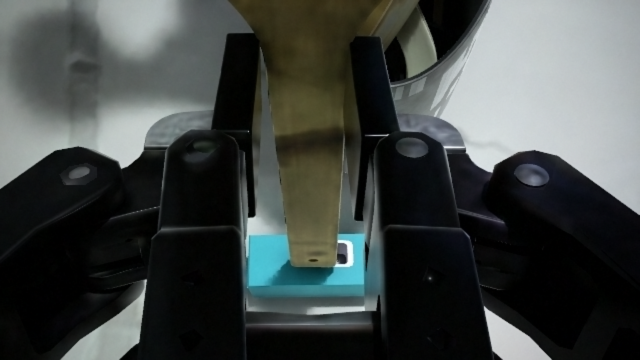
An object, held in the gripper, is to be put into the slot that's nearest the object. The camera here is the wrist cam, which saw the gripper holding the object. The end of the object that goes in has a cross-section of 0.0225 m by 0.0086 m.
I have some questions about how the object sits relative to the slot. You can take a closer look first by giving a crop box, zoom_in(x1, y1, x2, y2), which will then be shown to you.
zoom_in(280, 200, 390, 310)
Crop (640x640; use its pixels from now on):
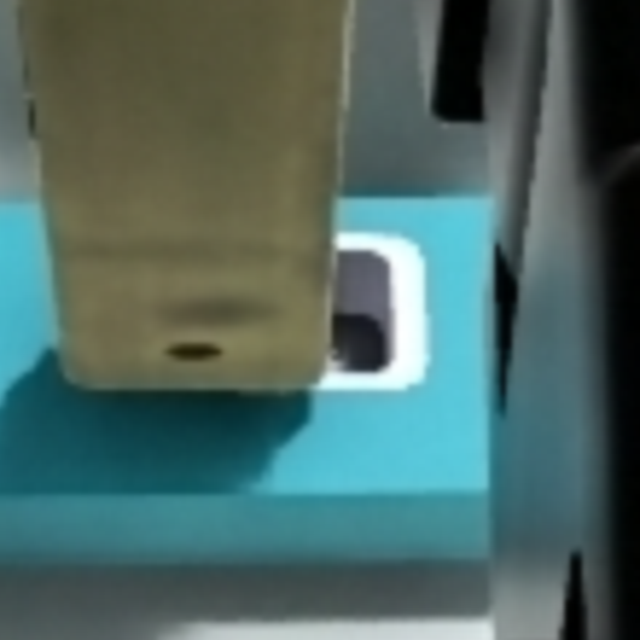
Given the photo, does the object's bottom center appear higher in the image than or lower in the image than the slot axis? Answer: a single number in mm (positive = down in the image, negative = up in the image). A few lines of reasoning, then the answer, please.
Bottom at (194, 348), slot at (247, 310)
Gap along the axis ≈ 2.5 mm
Pushed straight in, it lands at (195, 356)
Its miss has a component of 45.7 px down in the image
Scale that way ≈ 11.24 px/mm
Offset = 45.7 / 11.24 = 4.1 mm
So: 4.1
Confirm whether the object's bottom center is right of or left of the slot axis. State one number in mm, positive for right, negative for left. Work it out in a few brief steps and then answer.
Bottom at (194, 348), slot at (247, 310)
Gap along the axis ≈ 2.5 mm
Pushed straight in, it lands at (195, 356)
Its miss has a component of 51.8 px left
Scale that way ≈ 11.52 px/mm
Offset = 51.8 / 11.52 = 4.5 mm
So: -4.5
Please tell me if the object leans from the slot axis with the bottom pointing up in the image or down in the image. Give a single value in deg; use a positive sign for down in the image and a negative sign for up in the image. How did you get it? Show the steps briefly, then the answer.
Bottom at (194, 348)
50 mm back along its center line: (191, 169)
If it were straight, that would be at (183, 179)
The difference has a component of 9.9 px up in the image
At about 13.06 px/mm, that's 9.9 / 13.06 = 0.8 mm
Its top leans asin(0.8 / 50) = 1° that way, so its bottom points down in the image
So: 1
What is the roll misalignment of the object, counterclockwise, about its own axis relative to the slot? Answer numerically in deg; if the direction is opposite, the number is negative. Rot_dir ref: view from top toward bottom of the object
-1
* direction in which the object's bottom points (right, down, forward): [0.00, 0.38, 0.93]
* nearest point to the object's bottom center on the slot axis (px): (247, 302)
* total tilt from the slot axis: 1°
